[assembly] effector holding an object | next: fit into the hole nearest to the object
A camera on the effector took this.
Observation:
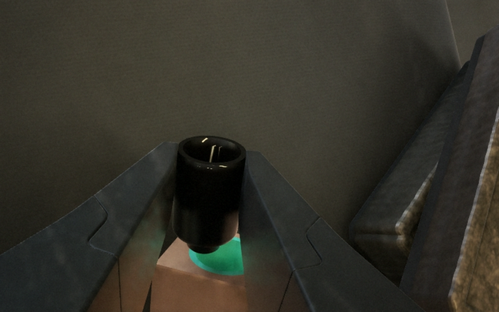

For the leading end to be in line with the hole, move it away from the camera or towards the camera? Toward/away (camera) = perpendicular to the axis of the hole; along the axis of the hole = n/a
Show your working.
Leading end at (203, 244), hole at (226, 253)
Gap along the axis ≈ 6.7 mm
Pushed straight in, it lands at (201, 265)
Its miss has a component of 13.8 px towards the camera
Scale that way ≈ 1.84 px/mm
Offset = 13.8 / 1.84 = 7.5 mm
So: away

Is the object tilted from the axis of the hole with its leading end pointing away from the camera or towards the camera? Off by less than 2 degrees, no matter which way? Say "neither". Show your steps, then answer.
Leading end at (203, 244)
20 mm back along its center line: (209, 181)
If it were straight, that would be at (210, 178)
The difference has a component of 3.1 px towards the camera
At about 1.45 px/mm, that's 3.1 / 1.45 = 2.1 mm
Its rear end leans asin(2.1 / 20) = 6° that way, so its leading end points away from the camera
So: away

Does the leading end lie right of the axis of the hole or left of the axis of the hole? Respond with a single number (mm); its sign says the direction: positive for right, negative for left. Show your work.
Leading end at (203, 244), hole at (226, 253)
Gap along the axis ≈ 6.7 mm
Pushed straight in, it lands at (201, 265)
Its miss has a component of 23.5 px left
Scale that way ≈ 3.43 px/mm
Offset = 23.5 / 3.43 = 6.9 mm
So: -6.9

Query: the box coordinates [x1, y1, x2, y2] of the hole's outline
[195, 238, 256, 271]

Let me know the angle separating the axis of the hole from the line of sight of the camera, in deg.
59 degrees
